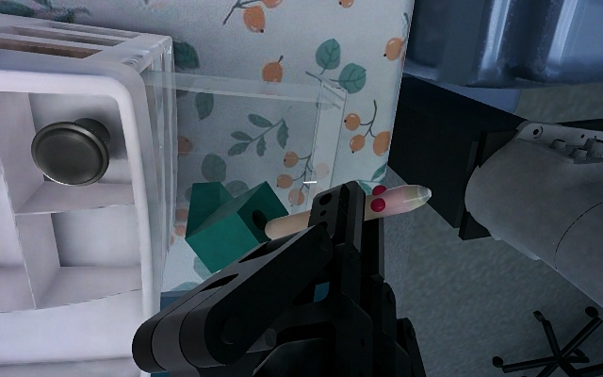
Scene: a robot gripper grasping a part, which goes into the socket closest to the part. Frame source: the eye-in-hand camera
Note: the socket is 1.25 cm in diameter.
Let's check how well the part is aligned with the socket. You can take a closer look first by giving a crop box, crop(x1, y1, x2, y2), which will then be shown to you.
crop(210, 200, 310, 300)
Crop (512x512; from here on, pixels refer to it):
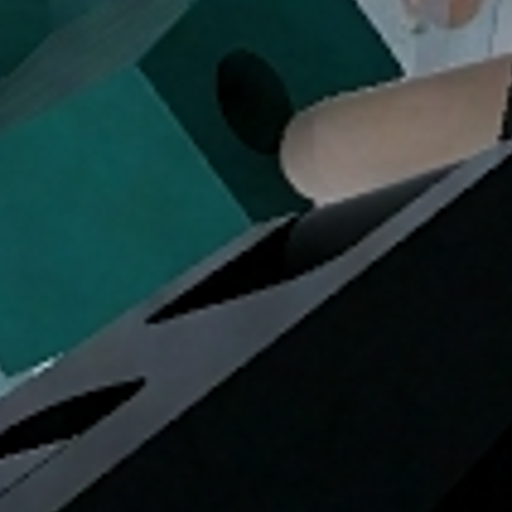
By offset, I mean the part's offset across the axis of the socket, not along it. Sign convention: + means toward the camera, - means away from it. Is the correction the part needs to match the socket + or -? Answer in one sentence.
The correction is -.
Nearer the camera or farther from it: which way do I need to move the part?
Farther from it.
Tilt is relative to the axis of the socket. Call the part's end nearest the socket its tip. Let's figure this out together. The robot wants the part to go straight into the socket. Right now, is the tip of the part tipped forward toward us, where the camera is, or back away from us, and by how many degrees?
Back away from us, 7 degrees.
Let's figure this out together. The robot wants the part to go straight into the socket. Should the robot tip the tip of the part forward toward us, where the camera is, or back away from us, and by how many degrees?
Forward toward us, 7 degrees.
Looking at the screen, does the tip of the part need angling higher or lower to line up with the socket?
Lower
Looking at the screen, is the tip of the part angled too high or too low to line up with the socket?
Too high
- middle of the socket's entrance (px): (255, 102)
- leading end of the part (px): (295, 160)
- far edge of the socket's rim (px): (286, 88)
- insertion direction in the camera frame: [-0.78, 0.40, 0.48]
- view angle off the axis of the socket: 53 degrees
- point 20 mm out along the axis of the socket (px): (393, 34)
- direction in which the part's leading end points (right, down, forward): [-0.77, 0.24, 0.59]
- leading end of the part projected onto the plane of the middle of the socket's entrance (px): (272, 170)
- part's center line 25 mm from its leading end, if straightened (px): (475, 76)
